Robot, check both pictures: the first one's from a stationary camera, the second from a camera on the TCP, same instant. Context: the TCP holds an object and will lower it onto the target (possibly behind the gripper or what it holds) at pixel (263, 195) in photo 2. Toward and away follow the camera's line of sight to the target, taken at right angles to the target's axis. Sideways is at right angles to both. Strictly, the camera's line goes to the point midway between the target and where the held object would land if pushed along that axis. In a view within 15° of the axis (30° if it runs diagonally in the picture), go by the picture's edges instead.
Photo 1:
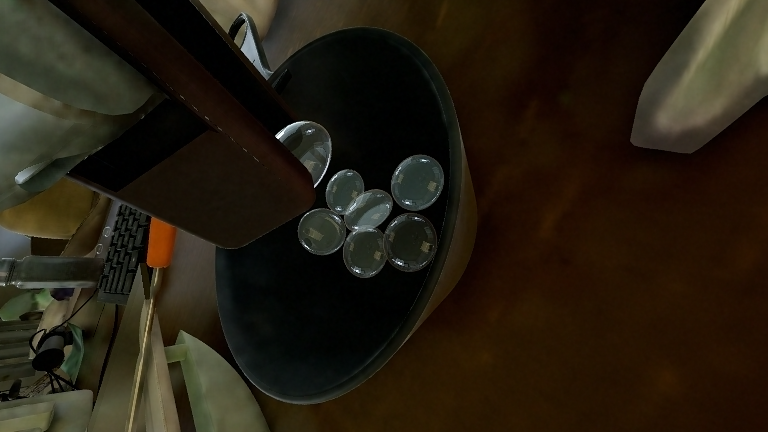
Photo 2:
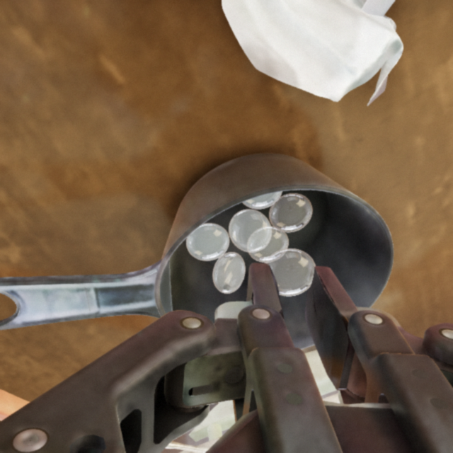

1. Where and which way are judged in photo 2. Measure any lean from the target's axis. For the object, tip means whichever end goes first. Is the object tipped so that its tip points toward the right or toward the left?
Its tip points toward the right.
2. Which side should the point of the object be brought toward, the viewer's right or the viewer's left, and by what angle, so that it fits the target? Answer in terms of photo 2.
The viewer's left, 5°
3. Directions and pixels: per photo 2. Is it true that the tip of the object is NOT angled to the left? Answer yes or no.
yes
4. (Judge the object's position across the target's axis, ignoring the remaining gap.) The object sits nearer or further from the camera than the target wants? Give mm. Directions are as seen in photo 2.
Further, 9.7 mm.
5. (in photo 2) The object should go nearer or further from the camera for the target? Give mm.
Nearer, 9.7 mm.
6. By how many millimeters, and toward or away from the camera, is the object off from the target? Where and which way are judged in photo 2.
9.7 mm away from the camera.
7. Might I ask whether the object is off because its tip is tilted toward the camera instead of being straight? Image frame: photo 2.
No
